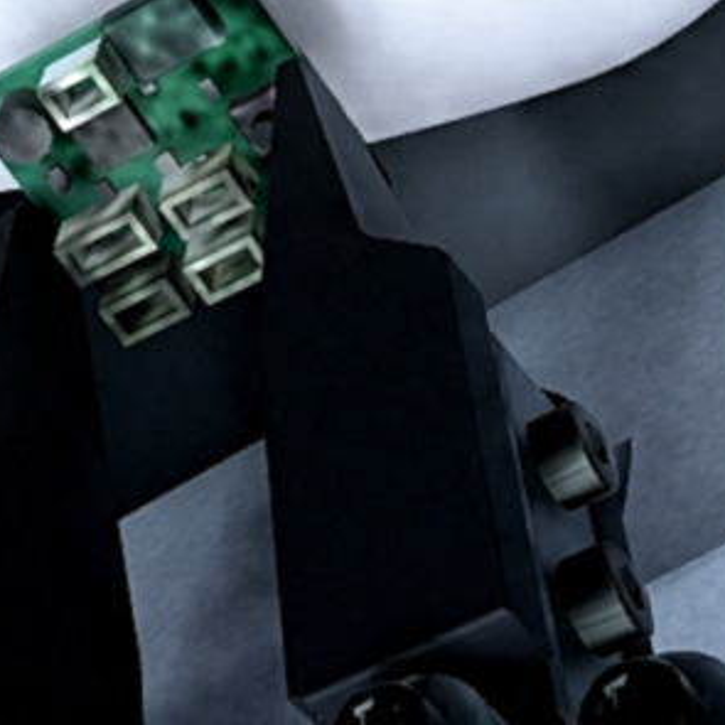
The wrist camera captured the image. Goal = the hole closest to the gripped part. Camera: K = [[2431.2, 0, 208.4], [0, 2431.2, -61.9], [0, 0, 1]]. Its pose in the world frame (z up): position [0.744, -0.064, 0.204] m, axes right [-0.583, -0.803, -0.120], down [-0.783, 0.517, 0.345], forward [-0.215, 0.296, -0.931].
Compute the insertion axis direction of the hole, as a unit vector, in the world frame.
[-1.00, 0.00, 0.00]

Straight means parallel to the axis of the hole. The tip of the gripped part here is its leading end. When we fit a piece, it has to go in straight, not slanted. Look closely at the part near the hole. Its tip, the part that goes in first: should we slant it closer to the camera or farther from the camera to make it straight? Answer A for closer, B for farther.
A

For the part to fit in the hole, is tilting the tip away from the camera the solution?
No

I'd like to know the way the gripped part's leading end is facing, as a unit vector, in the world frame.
[-1.00, 0.05, -0.07]

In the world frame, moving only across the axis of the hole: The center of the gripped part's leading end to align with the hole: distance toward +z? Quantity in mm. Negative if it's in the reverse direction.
0.2

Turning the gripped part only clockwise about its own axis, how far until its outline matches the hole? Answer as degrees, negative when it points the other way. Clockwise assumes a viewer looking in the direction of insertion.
-2

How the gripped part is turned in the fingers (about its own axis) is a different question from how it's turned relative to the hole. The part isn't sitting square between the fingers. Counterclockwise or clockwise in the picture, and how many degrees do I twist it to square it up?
Counterclockwise, 2°

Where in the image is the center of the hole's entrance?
(476, 556)

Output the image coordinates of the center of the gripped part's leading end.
(258, 275)

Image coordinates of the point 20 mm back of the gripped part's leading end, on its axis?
(110, 70)

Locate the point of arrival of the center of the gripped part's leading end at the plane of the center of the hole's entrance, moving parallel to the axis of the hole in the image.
(474, 556)

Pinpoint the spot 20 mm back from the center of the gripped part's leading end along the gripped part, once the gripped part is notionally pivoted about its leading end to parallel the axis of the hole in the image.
(100, 69)

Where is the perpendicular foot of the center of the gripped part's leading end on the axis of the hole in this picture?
(261, 275)
